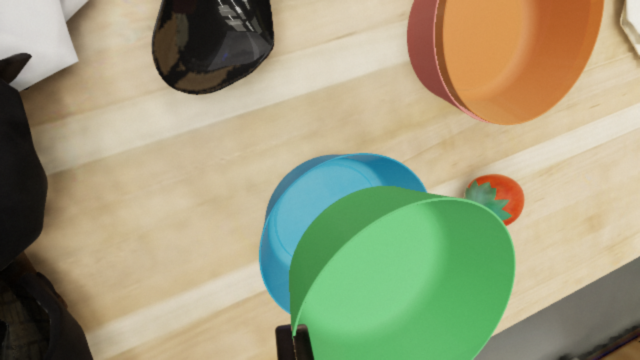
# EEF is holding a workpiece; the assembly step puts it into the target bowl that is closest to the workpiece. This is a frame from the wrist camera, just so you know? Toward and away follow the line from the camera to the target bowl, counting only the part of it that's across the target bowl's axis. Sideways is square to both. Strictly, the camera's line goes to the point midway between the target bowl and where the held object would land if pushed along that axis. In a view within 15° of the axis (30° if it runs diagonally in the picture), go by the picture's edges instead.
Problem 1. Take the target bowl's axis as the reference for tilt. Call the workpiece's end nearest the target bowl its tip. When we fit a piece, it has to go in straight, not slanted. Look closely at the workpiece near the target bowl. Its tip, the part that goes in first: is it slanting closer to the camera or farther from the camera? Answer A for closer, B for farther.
A

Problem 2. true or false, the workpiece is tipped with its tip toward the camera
true
